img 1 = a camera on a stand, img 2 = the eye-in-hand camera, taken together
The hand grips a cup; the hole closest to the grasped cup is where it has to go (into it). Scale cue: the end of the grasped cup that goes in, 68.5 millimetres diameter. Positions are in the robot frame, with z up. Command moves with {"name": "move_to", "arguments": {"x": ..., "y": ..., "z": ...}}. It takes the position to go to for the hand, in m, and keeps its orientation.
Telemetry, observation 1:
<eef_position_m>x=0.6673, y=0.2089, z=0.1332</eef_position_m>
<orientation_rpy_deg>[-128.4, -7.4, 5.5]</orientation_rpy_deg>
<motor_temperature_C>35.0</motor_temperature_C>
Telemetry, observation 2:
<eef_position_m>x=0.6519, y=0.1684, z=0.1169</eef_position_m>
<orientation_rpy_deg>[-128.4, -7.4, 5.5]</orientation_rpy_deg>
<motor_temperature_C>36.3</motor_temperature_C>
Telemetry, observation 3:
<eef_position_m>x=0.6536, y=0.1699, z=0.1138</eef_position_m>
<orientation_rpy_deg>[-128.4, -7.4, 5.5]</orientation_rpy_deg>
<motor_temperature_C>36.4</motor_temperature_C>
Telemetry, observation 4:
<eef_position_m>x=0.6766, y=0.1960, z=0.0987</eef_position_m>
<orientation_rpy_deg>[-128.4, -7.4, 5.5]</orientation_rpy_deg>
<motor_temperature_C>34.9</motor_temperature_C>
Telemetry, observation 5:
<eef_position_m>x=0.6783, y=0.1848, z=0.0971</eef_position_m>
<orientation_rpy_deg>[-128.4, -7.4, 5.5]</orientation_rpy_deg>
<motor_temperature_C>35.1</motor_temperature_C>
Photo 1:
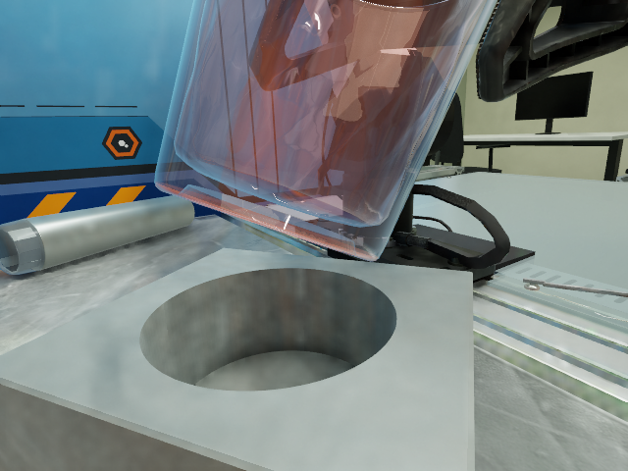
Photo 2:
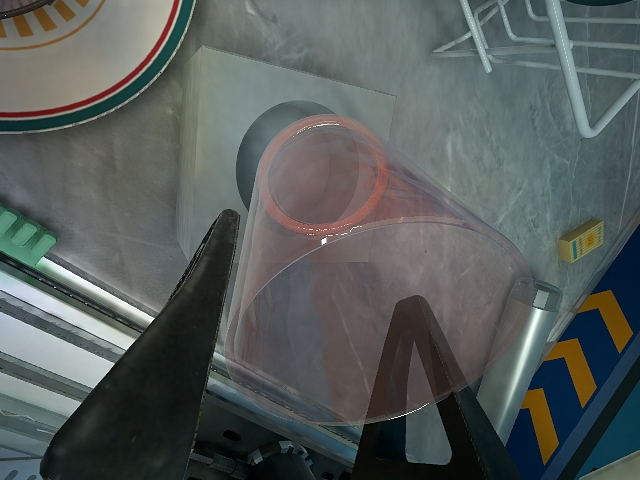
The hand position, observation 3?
x=0.6536, y=0.1699, z=0.1138
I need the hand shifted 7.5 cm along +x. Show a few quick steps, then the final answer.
Now at x=0.6783, y=0.1848, z=0.0971
Move by x=0.0750, y=0.0000, z=0.0000
x: 0.6783 + 0.0750 = 0.7533
y: 0.1848 + 0.0000 = 0.1848
z: 0.0971 + 0.0000 = 0.0971
Answer: {"name": "move_to", "arguments": {"x": 0.7533, "y": 0.1848, "z": 0.0971}}
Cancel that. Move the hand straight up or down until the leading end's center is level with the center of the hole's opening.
{"name": "move_to", "arguments": {"x": 0.6783, "y": 0.1848, "z": 0.0730}}
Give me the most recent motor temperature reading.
35.1 C
